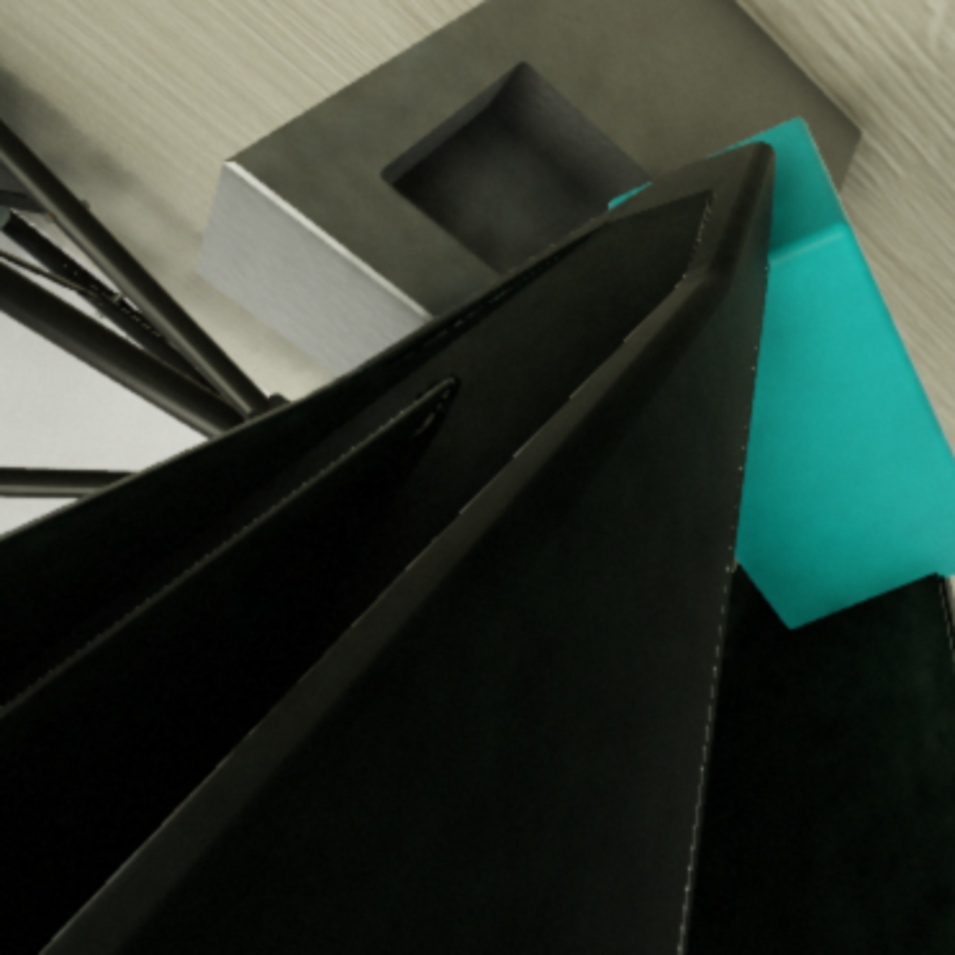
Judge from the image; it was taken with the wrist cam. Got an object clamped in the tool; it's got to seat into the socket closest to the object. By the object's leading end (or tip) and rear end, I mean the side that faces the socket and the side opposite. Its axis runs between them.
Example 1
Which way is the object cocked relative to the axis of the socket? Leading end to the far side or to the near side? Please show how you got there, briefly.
If it were straight, the object would be seen about 36° from end-on
It's seen about 72° from end-on
Its rear end leans 72 - 36 = 36° to the far side, so its leading end points to the near side
So: Near side

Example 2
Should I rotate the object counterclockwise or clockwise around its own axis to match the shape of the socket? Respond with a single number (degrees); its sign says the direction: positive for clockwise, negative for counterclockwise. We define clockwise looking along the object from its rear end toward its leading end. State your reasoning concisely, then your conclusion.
Across its leading end, its midline runs from [591, 258] to [779, 534]
Matched to the socket, that would run from [593, 251] to [780, 545]
So it's rolled about 3° counterclockwise
So: 3

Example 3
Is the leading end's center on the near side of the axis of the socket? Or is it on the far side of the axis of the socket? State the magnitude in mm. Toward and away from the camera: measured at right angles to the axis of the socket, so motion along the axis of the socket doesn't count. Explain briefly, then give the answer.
Leading end at [697, 414], socket at [600, 233]
Gap along the axis ≈ 16.1 mm
Pushed straight in, it lands at [629, 435]
Its miss has a component of 59.7 px to the near side
Scale that way ≈ 6.15 px/mm
Offset = 59.7 / 6.15 = 9.7 mm
So: 9.7 mm to the near side

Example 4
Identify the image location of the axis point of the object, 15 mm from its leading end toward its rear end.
[811, 367]

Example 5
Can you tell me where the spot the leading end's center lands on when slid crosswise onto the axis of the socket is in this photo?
[656, 191]
